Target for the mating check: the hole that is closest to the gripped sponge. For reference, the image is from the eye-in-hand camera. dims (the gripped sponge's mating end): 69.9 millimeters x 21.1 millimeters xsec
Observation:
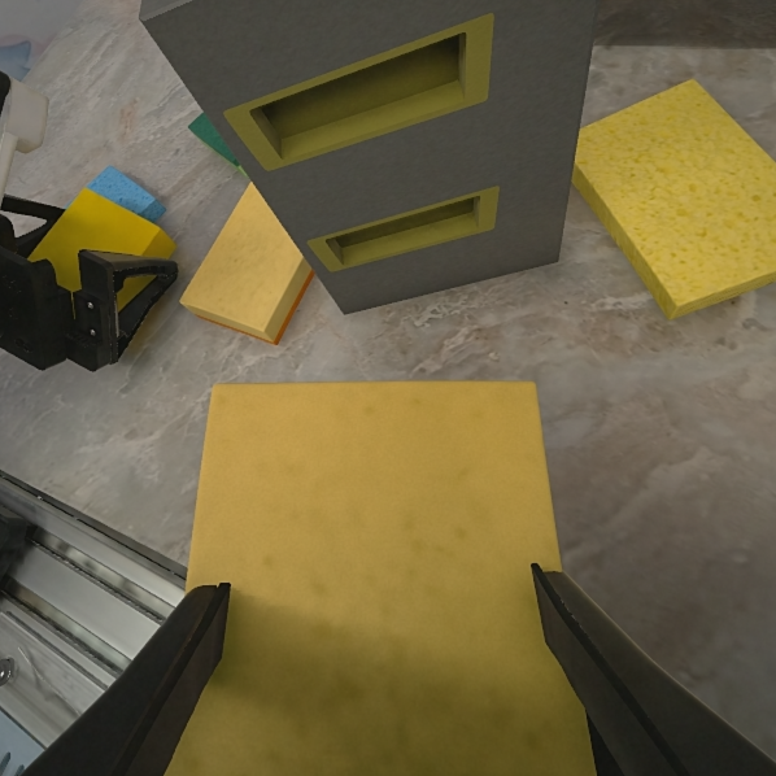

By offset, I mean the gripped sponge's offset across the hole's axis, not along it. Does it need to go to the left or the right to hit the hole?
right
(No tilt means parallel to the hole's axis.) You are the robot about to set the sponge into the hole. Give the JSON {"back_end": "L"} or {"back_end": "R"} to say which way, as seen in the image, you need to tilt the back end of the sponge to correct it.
{"back_end": "R"}
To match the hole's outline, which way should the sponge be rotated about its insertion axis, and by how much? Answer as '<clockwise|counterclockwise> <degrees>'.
counterclockwise 16
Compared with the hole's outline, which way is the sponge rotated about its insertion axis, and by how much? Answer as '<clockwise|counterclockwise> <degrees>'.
clockwise 16
